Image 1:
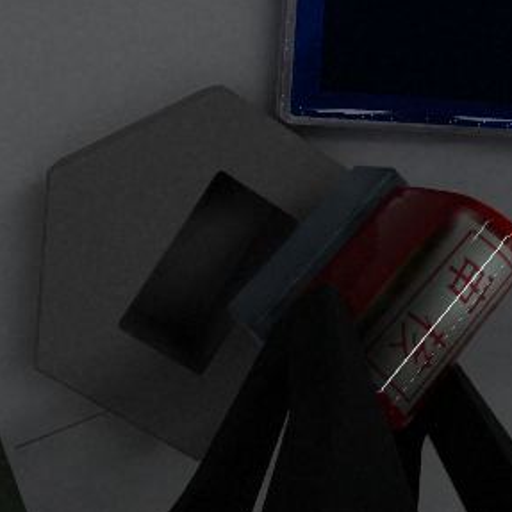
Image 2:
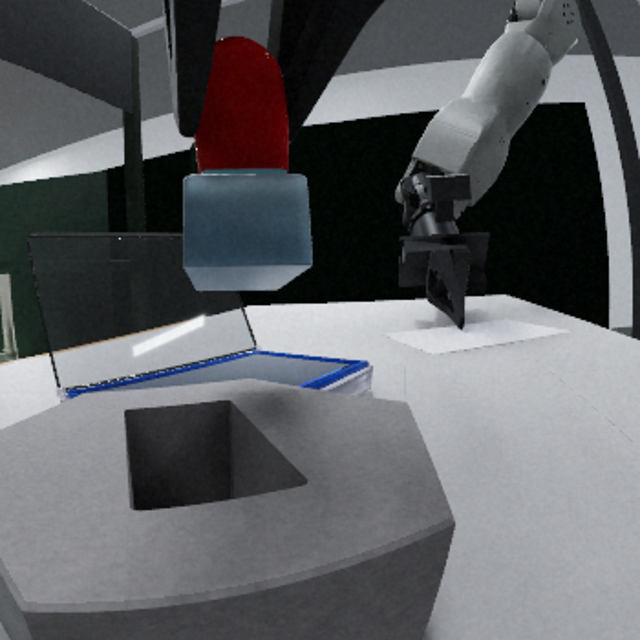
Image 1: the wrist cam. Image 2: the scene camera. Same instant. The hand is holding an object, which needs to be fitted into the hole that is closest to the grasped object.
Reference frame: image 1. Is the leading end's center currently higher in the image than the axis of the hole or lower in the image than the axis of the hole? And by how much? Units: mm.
Higher, 6.3 mm
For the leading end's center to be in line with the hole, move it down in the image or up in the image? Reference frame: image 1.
Down
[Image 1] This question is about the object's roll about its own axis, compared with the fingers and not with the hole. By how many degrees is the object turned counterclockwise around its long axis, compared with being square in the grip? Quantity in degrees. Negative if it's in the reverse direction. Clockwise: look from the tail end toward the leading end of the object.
-13
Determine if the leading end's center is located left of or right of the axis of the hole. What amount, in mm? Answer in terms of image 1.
Right, 23.3 mm
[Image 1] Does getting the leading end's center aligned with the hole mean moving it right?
No
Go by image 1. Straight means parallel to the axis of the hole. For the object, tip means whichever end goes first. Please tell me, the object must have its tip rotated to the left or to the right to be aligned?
To the right.
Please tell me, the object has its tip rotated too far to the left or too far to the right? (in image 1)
Too far to the left.
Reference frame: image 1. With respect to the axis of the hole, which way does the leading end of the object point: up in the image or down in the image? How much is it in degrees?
Down, 3°
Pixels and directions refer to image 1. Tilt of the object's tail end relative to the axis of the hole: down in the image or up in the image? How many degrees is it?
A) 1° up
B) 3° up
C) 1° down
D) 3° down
B
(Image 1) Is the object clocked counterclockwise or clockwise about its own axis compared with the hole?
Clockwise
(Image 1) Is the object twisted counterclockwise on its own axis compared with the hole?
No
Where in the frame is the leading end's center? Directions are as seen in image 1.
[326, 268]
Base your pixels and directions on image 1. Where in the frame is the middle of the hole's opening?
[210, 272]
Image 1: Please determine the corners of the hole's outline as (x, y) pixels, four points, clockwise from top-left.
[219, 168], [300, 221], [201, 377], [116, 326]
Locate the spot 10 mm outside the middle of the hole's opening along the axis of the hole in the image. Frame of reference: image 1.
[215, 281]
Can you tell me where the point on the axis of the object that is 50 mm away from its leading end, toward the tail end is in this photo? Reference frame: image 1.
[442, 314]
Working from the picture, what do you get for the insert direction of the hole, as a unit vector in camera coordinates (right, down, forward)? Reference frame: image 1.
[-0.21, 0.01, 0.98]
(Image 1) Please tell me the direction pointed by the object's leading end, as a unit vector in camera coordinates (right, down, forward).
[-0.33, 0.07, 0.94]
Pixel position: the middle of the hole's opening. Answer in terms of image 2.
[194, 440]
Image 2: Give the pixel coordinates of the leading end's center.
[241, 281]
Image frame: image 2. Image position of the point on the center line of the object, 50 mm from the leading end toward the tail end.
[233, 91]
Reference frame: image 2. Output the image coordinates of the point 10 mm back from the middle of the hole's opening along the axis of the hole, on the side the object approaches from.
[191, 390]
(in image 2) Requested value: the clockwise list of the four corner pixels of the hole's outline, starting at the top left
[124, 409], [229, 399], [311, 483], [130, 511]
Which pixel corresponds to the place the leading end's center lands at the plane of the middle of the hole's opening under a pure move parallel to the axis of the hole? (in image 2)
[247, 404]
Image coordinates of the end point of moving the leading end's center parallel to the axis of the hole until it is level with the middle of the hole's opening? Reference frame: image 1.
[297, 244]
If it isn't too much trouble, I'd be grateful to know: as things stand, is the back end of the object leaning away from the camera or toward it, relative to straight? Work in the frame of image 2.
Away
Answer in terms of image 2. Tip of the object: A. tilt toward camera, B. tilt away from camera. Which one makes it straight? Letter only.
B
